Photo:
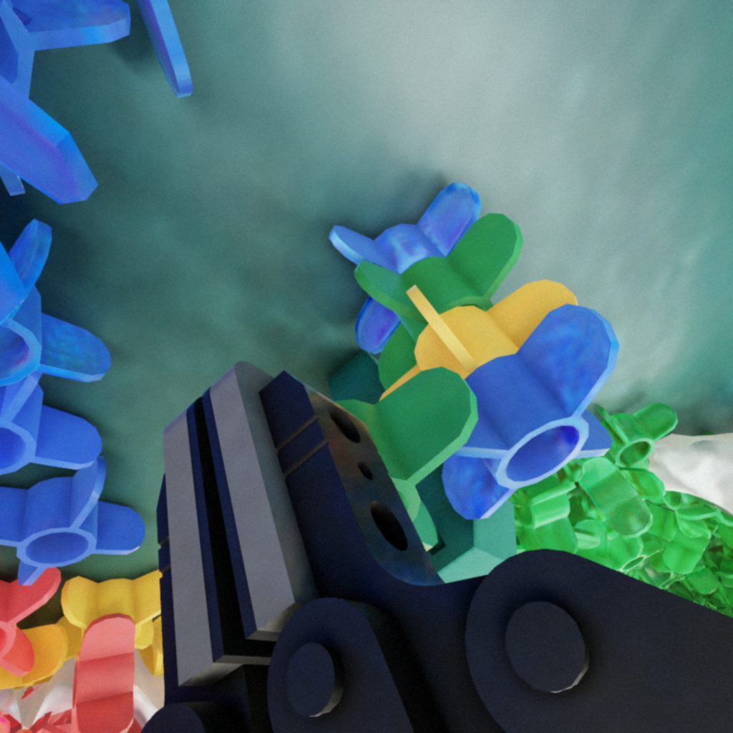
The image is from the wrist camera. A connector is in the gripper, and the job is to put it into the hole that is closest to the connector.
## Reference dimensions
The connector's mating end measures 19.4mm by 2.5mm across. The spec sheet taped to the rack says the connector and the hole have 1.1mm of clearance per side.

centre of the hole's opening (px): [421, 515]
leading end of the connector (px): [427, 522]
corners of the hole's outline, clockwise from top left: [398, 488], [411, 478], [446, 545], [431, 556]
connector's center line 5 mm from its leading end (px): [415, 515]
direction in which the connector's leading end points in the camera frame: [0.60, 0.51, 0.62]
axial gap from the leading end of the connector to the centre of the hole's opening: 18 mm
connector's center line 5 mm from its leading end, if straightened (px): [416, 517]
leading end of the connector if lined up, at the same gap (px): [385, 498]
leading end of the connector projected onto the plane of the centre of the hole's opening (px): [461, 538]

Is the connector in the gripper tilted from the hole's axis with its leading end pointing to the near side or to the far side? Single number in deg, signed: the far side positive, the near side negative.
-5

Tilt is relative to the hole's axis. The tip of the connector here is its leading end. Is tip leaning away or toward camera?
toward

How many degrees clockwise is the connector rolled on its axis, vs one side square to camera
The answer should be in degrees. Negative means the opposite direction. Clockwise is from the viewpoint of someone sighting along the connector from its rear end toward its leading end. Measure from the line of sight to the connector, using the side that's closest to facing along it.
31

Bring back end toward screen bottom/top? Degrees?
Toward screen bottom, 3°

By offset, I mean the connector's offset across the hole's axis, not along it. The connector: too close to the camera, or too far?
Too close
